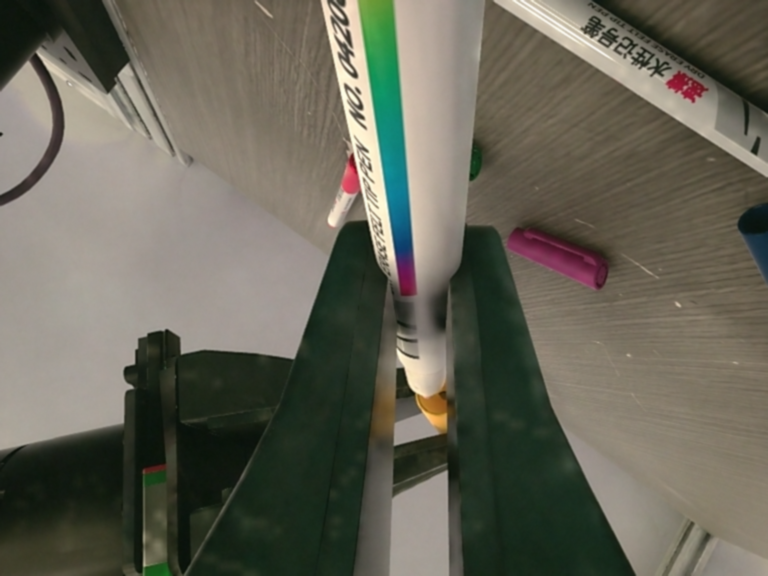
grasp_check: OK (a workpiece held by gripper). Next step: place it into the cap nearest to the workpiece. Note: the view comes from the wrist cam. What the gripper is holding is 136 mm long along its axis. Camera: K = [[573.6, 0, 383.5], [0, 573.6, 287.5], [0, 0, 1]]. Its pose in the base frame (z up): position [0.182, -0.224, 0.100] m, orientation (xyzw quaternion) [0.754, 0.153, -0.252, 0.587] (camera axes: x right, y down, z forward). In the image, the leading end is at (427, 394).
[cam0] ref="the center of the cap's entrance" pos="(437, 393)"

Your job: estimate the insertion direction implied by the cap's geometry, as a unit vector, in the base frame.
[0.19, -0.98, 0.02]
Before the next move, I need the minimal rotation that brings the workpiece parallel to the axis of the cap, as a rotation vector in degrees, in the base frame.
[5, 1, 5]
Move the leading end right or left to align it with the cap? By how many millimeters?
2.3 mm right
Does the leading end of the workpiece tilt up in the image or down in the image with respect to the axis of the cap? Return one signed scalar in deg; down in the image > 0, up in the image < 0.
1.3
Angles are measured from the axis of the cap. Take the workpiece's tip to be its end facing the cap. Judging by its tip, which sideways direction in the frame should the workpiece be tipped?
Right
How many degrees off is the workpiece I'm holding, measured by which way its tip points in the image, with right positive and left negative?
-7.5°
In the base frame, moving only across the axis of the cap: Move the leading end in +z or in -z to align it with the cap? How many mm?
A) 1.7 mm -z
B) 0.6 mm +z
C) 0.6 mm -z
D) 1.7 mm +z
A
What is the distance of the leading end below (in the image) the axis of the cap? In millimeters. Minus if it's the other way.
0.4
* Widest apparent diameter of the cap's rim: 38 px
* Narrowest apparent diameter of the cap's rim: 37 px
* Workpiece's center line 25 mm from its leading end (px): (425, 365)
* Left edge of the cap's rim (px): (418, 394)
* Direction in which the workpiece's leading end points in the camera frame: [0.08, 0.40, 0.91]
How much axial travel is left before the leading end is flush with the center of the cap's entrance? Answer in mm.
Unclear when looking along the axis: roughly 0 to 6 mm. A side view would help.
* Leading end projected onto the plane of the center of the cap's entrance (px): (428, 395)
